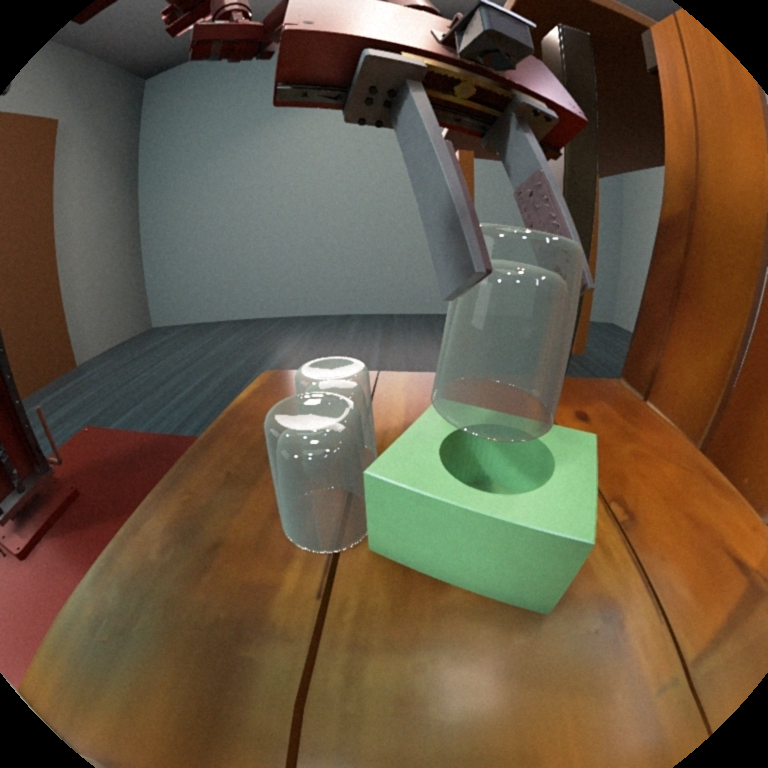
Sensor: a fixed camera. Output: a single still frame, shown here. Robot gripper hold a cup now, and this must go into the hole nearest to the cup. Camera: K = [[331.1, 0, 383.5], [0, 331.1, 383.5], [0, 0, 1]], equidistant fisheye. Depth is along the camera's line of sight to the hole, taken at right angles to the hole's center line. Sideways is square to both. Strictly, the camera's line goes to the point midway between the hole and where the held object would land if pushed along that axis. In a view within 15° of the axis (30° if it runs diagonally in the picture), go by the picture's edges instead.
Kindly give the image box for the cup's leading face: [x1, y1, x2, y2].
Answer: [430, 378, 552, 443]
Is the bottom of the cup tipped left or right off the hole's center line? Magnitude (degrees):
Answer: Left, 5 deg
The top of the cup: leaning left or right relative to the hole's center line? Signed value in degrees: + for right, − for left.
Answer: 5
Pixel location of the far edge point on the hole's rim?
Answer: (502, 425)
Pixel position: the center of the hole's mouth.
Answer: (498, 454)
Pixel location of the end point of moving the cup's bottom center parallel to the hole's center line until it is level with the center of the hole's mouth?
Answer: (485, 454)
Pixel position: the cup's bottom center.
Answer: (492, 406)
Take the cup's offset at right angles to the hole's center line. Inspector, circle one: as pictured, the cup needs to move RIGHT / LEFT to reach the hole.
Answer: Right
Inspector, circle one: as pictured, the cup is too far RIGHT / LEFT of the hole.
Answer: Left
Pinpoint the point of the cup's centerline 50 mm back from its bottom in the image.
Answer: (518, 277)
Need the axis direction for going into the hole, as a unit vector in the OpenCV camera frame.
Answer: [0.02, 0.91, 0.41]
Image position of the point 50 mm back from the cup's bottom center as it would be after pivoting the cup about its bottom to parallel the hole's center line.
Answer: (506, 275)
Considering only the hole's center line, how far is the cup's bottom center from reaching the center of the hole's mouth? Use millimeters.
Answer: 23.2 mm
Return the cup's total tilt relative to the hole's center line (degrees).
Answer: 5 deg
